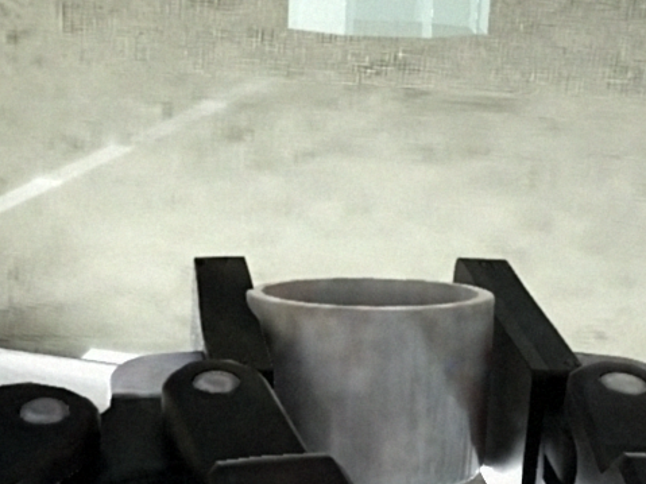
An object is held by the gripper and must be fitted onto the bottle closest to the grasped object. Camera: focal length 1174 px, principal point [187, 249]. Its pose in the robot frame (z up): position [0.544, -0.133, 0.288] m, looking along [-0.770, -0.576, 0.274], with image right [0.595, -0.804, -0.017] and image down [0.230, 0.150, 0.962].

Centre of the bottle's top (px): [385, 27]
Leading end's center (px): [368, 289]
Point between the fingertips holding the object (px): [342, 321]
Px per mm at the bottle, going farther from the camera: 0.7
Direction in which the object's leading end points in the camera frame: [0.01, -0.99, -0.11]
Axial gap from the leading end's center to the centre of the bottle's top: 33.1 mm
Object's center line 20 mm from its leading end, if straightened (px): [360, 429]
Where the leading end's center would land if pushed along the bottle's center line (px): [384, 34]

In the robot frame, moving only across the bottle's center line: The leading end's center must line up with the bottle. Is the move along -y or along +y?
-y

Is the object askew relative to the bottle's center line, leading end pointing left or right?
Left

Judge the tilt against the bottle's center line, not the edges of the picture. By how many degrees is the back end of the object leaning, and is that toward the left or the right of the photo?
2°, toward the right.

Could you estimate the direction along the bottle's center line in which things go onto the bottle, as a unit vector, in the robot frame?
[0.00, 0.00, -1.00]

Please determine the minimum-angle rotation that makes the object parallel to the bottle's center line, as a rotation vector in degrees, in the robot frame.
[6, -8, 0]

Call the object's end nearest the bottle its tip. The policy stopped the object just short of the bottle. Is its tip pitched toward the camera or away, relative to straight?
Its tip is pitched away from the camera.

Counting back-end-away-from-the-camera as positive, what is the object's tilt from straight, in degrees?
-10 degrees

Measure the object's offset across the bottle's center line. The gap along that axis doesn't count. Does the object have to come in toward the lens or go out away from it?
out

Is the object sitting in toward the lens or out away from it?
in

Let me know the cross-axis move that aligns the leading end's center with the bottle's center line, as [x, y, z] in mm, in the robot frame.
[-6.8, -7.0, 0.0]
